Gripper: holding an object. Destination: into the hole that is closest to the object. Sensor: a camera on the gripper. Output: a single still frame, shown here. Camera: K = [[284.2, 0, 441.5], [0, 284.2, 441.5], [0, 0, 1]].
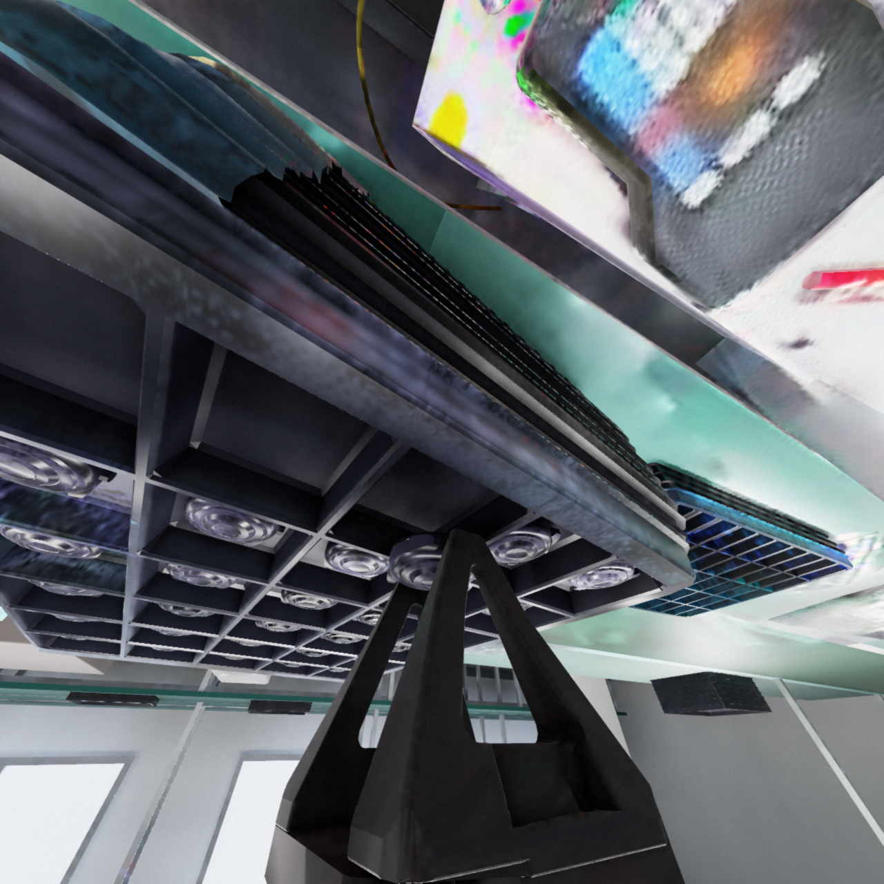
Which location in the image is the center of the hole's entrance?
[425, 524]
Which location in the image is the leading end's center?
[435, 552]
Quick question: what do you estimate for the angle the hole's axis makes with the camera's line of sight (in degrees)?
59
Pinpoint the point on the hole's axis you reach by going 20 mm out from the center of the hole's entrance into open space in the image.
[423, 573]
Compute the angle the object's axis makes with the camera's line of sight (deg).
64
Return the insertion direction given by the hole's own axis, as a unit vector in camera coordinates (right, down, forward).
[0.00, -0.68, 0.73]
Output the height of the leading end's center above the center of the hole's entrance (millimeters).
4
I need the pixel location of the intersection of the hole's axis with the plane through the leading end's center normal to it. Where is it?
[425, 533]
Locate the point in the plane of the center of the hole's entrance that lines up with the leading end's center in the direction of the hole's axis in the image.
[435, 544]
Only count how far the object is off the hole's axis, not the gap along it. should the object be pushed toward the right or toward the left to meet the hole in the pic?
toward the left
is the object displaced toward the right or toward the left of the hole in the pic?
toward the right
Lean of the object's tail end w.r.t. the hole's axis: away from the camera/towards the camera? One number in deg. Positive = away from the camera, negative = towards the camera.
-1
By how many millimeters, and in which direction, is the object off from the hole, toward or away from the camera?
17 mm away from the camera
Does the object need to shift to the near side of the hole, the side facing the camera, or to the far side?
near
